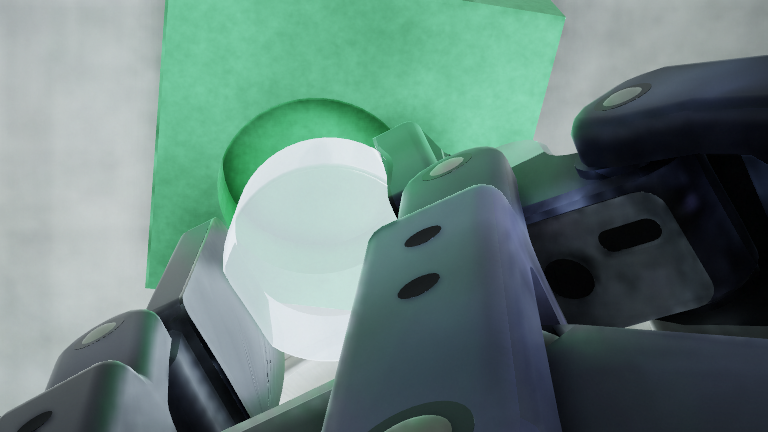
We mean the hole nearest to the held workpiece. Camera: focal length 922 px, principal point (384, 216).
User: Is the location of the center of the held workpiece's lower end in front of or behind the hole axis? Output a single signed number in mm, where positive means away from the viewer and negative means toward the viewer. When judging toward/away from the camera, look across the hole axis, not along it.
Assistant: 0
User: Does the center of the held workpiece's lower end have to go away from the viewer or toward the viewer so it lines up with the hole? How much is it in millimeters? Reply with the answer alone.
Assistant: 0 mm
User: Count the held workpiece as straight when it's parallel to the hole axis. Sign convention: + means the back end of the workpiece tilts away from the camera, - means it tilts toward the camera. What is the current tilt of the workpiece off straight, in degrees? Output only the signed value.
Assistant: -11
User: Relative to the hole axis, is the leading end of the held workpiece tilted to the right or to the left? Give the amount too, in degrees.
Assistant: right, 1°
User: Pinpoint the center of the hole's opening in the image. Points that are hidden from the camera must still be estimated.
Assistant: (316, 190)
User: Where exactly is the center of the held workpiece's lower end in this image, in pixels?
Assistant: (329, 229)
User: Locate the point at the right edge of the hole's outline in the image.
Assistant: (413, 187)
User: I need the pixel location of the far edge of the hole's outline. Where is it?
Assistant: (319, 274)
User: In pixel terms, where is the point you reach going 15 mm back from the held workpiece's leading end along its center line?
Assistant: (329, 260)
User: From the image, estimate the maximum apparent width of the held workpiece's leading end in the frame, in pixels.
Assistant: 187 px
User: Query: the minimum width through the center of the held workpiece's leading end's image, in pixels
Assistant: 178 px
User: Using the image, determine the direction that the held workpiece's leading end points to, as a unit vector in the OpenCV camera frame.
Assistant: [-0.06, -0.28, 0.96]
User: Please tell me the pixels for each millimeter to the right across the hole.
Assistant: 5.8
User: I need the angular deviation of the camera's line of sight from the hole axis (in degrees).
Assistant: 26°
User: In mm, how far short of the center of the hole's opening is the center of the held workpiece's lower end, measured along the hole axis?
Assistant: 15 mm
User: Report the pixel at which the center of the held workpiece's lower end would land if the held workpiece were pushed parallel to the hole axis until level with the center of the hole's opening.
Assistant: (327, 189)
